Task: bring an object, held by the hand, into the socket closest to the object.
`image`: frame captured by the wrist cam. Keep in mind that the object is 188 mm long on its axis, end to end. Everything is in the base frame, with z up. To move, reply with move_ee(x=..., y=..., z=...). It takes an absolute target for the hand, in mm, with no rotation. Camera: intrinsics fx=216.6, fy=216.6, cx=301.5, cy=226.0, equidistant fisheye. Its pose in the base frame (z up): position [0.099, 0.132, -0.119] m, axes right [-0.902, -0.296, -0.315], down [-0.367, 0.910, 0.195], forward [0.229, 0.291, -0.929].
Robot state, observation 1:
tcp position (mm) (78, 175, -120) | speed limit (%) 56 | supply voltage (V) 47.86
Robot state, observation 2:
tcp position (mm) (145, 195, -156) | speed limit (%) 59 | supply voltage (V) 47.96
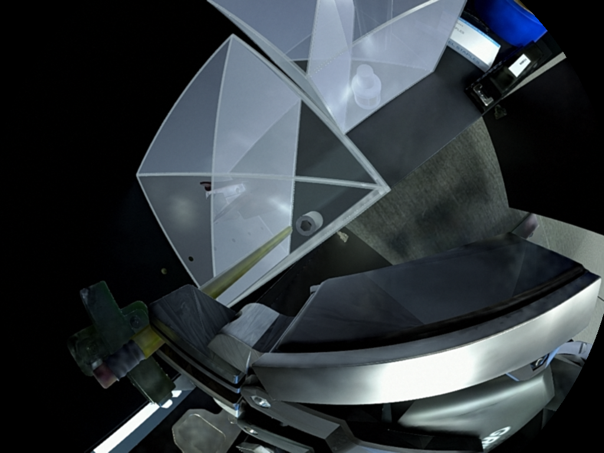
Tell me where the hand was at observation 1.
(78, 175, -120)
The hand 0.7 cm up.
move_ee(x=145, y=195, z=-149)
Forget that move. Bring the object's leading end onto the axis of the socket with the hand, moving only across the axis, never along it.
move_ee(x=140, y=199, z=-156)
